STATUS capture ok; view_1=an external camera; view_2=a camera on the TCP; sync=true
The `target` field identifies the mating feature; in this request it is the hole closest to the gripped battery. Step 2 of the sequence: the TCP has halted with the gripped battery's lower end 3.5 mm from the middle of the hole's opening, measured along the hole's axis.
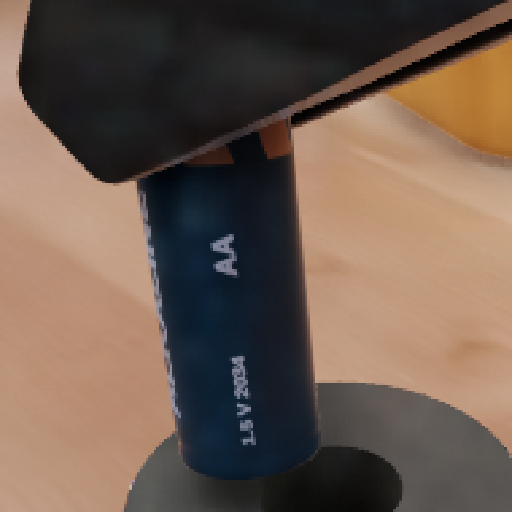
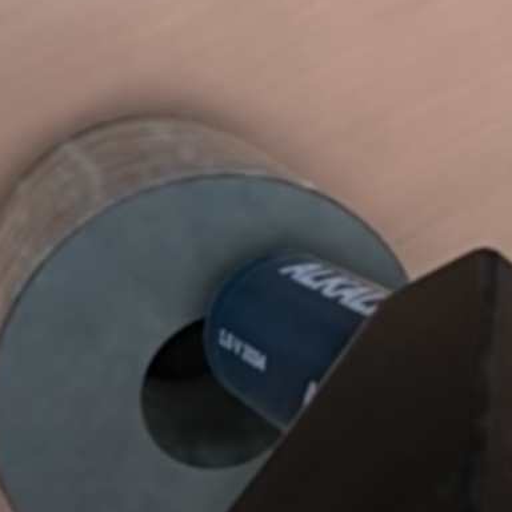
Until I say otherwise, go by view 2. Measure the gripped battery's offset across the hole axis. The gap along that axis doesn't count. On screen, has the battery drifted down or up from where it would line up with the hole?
Up
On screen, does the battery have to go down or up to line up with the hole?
Down
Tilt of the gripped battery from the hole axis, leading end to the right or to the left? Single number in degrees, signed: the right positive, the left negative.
-12
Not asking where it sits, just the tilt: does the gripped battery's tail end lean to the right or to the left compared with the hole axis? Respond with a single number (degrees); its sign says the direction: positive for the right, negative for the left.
+12
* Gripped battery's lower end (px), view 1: (252, 451)
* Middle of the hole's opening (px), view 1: (330, 489)
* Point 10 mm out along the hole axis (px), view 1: (326, 411)
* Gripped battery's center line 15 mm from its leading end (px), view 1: (234, 312)
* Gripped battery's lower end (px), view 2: (275, 324)
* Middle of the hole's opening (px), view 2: (222, 392)
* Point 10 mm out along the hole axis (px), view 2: (243, 427)
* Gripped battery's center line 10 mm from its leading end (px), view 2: (325, 353)
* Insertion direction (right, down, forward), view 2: [-0.38, -0.10, 0.92]
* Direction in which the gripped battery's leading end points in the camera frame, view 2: [-0.57, -0.11, 0.82]
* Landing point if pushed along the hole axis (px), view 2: (267, 315)
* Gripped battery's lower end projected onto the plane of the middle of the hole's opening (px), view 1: (255, 477)
